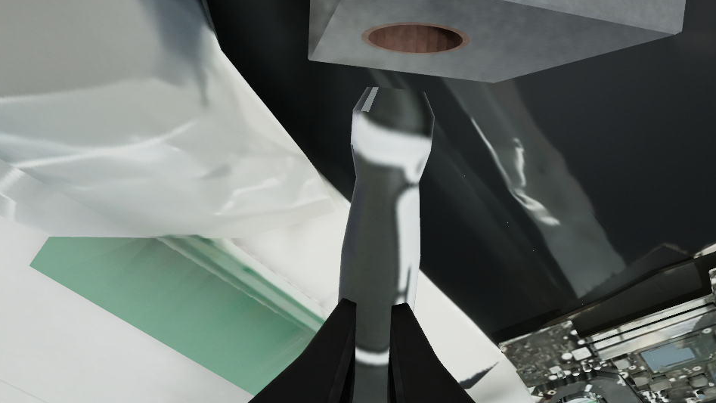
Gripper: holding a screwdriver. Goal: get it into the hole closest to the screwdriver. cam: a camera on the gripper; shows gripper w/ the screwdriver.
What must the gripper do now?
Swing the screwdriver's back end 2 degrees right and 7 degrees to the near side, pivoting on its leading end. Shift the screwdriver 4 mm right. Then slide it straight in.
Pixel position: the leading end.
(395, 89)
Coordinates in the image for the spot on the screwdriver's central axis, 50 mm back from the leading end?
(378, 279)
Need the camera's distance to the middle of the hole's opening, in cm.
9.6 cm
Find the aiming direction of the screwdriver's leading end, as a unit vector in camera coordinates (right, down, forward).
[0.09, -0.97, -0.21]
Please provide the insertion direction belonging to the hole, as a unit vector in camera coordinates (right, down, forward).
[0.06, -0.99, -0.09]
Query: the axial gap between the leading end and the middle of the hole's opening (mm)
12 mm
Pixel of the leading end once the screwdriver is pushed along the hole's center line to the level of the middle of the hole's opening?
(398, 39)
